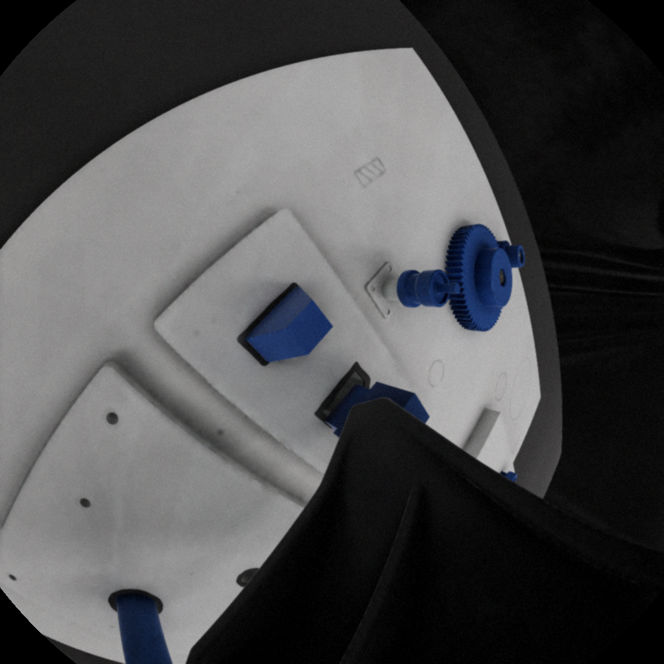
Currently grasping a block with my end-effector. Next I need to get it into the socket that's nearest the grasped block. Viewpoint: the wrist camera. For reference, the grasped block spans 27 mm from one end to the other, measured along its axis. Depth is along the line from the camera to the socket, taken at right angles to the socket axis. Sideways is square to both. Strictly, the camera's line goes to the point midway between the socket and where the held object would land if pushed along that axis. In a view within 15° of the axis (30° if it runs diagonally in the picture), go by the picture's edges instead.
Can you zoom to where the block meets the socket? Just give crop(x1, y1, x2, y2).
crop(270, 330, 410, 470)
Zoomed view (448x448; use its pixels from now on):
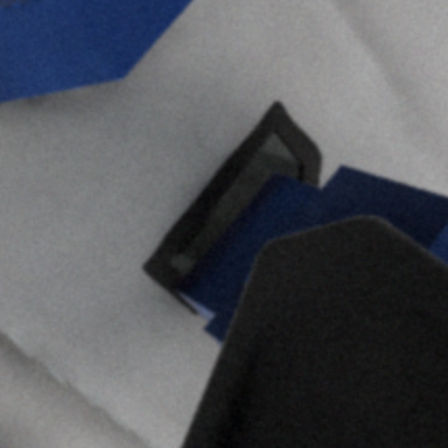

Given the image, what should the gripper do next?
Swing the block's back end 2.9° away from the viewer, pivoting on its leading end. Shift the block 3.1 mm toward the top of the picture. Then push it straight in.

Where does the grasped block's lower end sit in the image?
[245, 251]

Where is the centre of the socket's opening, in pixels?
[248, 221]

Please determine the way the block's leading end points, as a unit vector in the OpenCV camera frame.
[-0.53, -0.07, 0.85]

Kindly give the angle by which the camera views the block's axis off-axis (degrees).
39.3°

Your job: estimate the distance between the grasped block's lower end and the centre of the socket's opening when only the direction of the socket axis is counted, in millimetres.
1.7 mm

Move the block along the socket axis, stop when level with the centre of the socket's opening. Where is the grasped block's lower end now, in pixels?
[235, 246]

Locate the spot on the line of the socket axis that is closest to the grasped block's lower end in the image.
[257, 225]
